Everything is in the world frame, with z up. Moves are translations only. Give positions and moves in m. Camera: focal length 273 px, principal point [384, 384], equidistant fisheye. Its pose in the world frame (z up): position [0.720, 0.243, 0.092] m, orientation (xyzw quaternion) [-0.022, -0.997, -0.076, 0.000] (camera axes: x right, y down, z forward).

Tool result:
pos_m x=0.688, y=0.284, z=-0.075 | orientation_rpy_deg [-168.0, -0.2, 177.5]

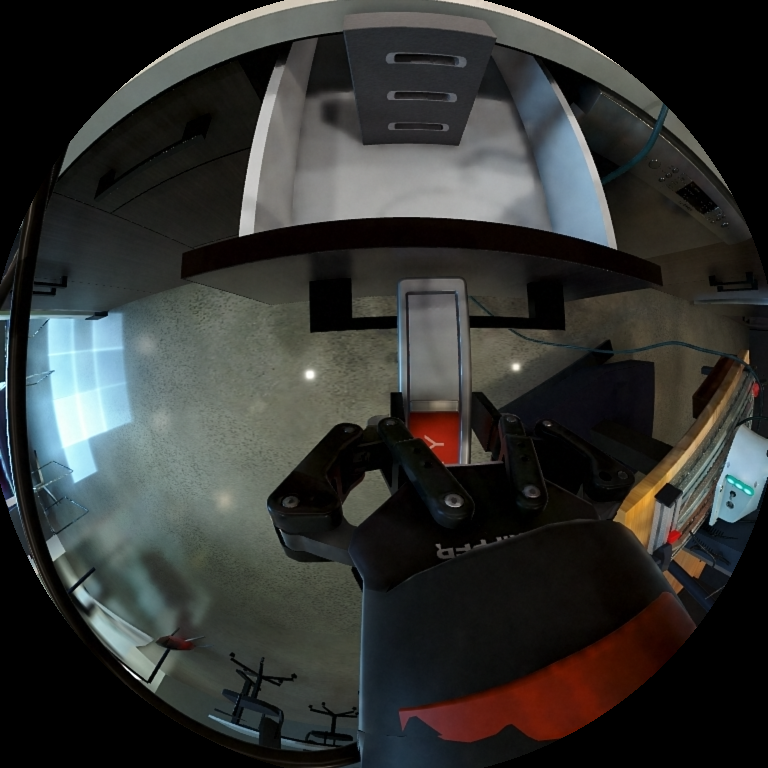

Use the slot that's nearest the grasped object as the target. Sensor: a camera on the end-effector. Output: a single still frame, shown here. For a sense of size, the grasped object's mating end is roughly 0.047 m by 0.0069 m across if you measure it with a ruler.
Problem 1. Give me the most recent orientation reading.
[-168.0, -0.2, 177.5]
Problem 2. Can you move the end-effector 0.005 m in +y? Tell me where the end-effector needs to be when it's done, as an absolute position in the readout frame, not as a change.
x=0.688, y=0.289, z=-0.075
